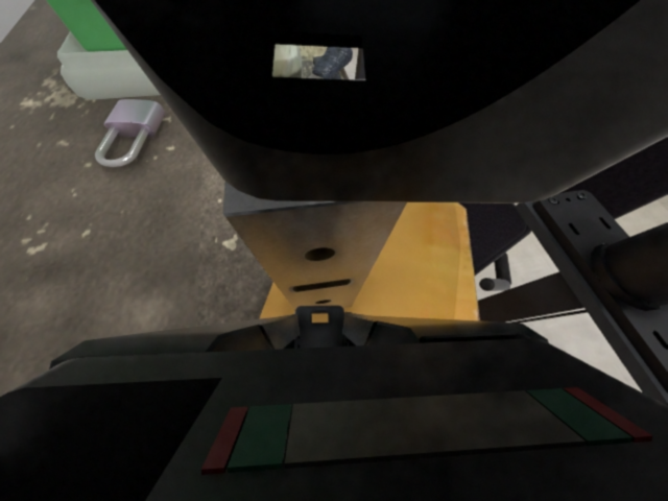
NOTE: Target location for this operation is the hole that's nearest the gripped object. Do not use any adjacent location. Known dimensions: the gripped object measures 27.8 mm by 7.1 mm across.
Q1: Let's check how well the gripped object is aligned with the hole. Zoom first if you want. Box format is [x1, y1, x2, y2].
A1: [240, 270, 360, 390]
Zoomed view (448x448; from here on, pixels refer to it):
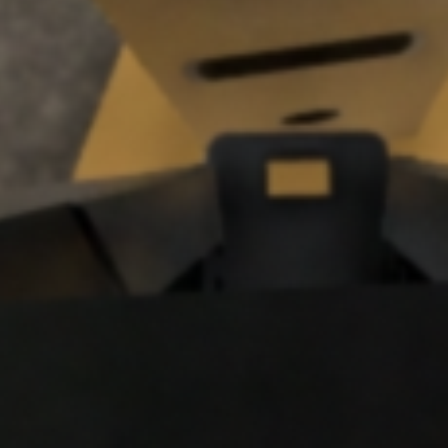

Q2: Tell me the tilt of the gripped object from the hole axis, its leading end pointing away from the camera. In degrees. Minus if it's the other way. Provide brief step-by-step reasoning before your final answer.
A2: If it were straight, the gripped object would be seen about 79° from end-on
It's seen about 81° from end-on
Its tail end leans 81 - 79 = 2° further from the camera, so its leading end points nearer to the camera
Answer: -2

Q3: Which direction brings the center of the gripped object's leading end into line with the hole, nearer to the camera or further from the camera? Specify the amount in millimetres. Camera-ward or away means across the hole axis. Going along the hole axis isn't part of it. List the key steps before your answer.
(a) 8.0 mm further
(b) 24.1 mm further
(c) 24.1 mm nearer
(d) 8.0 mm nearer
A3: Leading end at (297, 130), hole at (306, 57)
Gap along the axis ≈ 12.2 mm
Pushed straight in, it lands at (286, 43)
Its miss has a component of 16.0 px nearer to the camera
Scale that way ≈ 1.99 px/mm
Offset = 16.0 / 1.99 = 8.0 mm
Answer: a

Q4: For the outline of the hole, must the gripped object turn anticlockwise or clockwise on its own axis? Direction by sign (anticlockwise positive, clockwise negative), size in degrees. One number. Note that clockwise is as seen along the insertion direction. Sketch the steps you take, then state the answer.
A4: Across its leading end, its midline runs from (208, 132) to (383, 129)
Matched to the hole, that would run from (209, 134) to (385, 127)
So it's rolled about 10° clockwise
Answer: +10

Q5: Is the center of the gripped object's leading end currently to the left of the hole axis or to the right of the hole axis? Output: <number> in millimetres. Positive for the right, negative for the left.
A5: -2.5

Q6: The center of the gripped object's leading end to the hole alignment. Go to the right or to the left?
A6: right

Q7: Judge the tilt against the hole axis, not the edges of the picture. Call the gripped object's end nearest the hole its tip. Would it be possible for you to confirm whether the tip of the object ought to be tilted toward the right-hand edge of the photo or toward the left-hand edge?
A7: It ought to be tilted toward the left-hand edge.

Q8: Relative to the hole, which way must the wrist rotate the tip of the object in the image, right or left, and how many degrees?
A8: Left, 6 degrees
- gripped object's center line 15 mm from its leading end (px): (300, 251)
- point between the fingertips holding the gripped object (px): (299, 209)
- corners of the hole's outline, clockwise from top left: (190, 61), (417, 30), (409, 53), (201, 82)
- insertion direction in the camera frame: [-0.15, -0.90, 0.42]
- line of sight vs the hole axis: 74 deg
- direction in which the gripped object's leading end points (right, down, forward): [-0.04, -0.92, 0.38]
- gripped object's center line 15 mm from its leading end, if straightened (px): (312, 249)
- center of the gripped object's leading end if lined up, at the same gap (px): (317, 139)
